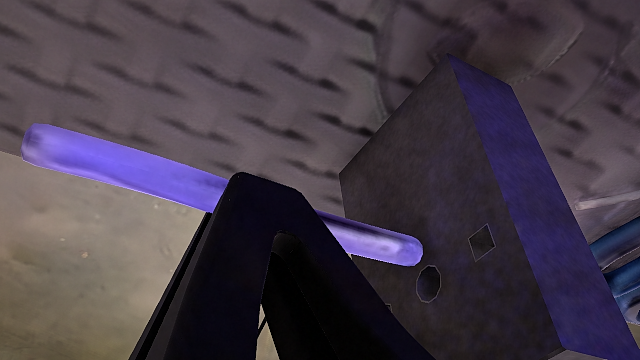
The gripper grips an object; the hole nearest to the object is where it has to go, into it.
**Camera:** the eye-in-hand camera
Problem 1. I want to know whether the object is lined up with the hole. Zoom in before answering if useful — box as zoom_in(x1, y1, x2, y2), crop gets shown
zoom_in(280, 120, 520, 360)
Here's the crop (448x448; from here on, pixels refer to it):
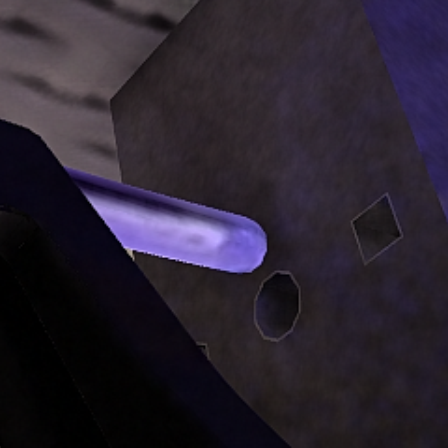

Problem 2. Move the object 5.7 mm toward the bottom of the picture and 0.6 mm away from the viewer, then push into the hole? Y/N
No. Swing the object's rear end 4° away from the viewer, pivoting on its leading end. Then make that move, and guide it straight in.

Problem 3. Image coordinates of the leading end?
(253, 249)

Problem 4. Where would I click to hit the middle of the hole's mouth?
(276, 305)

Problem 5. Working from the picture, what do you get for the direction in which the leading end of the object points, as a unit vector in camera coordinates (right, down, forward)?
[0.81, 0.27, 0.51]

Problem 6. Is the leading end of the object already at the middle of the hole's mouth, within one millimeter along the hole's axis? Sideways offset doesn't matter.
No

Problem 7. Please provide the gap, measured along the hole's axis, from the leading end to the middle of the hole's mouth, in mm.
6.1 mm

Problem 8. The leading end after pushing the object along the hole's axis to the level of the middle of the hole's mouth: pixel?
(292, 260)
